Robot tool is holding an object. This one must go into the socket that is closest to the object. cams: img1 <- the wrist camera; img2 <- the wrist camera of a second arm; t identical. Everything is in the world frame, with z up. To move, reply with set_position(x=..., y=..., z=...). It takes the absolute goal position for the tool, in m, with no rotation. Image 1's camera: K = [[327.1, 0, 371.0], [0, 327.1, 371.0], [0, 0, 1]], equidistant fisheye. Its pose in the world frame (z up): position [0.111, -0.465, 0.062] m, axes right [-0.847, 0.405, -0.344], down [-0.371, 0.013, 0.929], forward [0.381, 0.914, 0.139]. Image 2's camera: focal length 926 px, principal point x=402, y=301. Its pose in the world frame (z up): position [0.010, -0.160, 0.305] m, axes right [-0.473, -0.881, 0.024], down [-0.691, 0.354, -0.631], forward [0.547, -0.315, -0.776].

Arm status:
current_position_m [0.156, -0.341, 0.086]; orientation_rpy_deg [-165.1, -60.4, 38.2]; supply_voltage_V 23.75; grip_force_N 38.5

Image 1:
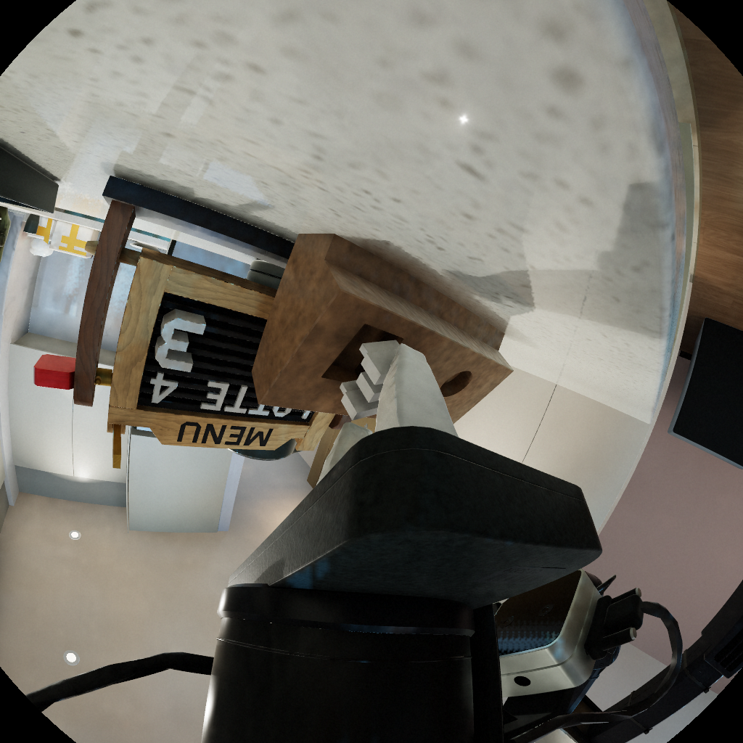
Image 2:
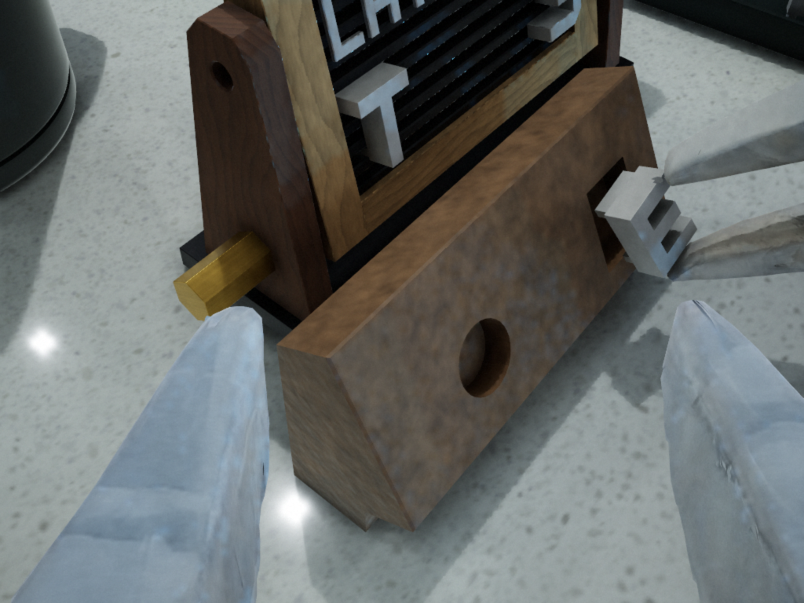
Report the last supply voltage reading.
23.75 V

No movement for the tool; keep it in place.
set_position(x=0.156, y=-0.341, z=0.086)

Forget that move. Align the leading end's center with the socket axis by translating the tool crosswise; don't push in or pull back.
set_position(x=0.156, y=-0.342, z=0.086)
